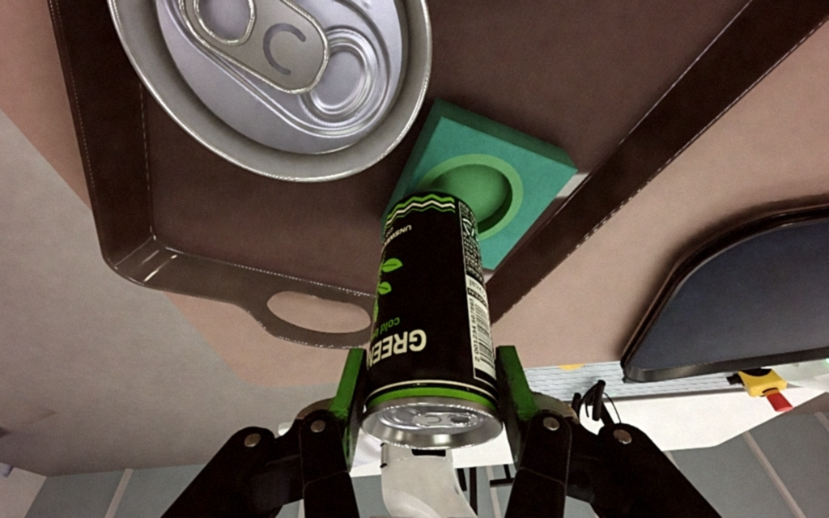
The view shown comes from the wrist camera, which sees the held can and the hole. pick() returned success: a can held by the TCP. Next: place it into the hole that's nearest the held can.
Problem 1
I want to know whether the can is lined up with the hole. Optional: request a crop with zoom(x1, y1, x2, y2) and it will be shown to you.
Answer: zoom(290, 98, 710, 518)
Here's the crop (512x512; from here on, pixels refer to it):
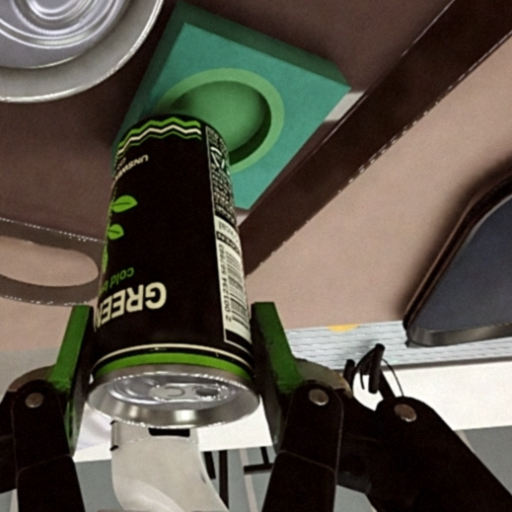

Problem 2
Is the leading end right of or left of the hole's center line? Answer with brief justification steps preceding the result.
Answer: Leading end at (171, 145), hole at (215, 129)
Gap along the axis ≈ 4.8 mm
Pushed straight in, it lands at (170, 139)
Its miss has a component of 46.1 px left
Scale that way ≈ 2.04 px/mm
Offset = 46.1 / 2.04 = 22.6 mm
So: left
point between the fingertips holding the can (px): (171, 324)
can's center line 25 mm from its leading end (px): (171, 182)
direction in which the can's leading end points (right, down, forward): [0.03, -0.74, 0.67]
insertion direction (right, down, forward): [-0.07, -0.73, 0.68]
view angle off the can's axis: 41°
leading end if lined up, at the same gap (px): (217, 135)
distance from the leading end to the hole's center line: 22.6 mm
